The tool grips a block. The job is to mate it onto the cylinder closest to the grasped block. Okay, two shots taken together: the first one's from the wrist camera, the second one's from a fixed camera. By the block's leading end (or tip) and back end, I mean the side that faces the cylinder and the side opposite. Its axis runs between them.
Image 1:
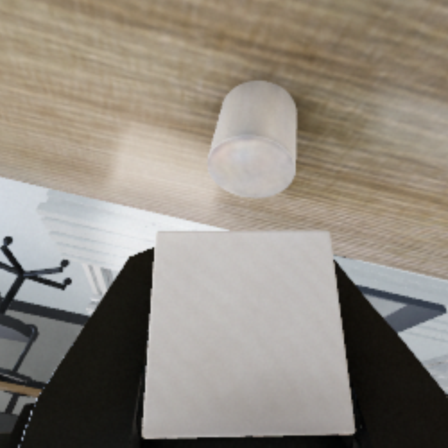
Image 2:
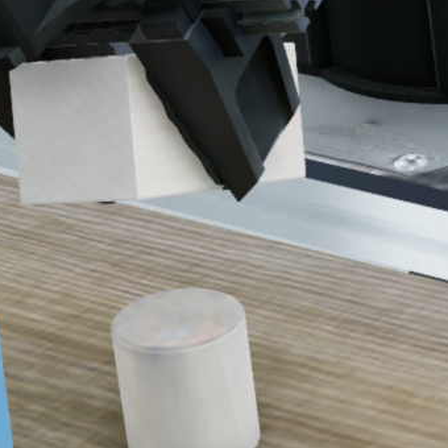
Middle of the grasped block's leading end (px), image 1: (231, 253)
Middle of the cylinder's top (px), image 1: (250, 171)
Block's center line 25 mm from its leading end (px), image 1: (232, 360)
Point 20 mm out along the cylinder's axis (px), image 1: (243, 221)
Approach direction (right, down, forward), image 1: [0.15, -0.76, 0.63]
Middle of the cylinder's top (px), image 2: (177, 318)
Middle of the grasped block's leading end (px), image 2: (166, 190)
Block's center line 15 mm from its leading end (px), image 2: (161, 119)
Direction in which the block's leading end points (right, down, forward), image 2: [0.07, 1.00, 0.05]
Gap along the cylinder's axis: 30.8 mm
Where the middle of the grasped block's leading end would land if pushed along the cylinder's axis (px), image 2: (184, 320)
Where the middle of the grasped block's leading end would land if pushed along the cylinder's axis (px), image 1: (244, 169)
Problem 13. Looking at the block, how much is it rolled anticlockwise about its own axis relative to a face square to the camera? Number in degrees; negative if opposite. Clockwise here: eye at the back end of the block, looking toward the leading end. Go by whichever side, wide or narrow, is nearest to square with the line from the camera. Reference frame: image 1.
-4
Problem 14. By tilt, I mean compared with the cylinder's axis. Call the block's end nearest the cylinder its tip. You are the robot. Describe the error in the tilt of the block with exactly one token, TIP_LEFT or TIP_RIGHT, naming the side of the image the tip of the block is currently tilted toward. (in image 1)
TIP_LEFT
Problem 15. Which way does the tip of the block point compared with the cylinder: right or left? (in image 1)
Left
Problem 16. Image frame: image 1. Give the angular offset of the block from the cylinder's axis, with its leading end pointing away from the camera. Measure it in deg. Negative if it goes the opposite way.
-21
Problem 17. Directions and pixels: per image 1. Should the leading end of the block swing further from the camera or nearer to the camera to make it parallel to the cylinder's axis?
Further
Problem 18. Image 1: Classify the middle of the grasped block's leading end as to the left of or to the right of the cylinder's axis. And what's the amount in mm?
Left, 2.0 mm
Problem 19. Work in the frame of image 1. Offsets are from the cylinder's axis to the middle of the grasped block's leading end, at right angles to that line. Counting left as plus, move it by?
-2.0 mm
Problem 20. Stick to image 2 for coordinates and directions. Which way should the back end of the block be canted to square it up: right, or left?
It should be canted left.
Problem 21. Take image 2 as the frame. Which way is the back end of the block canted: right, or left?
It's canted right.
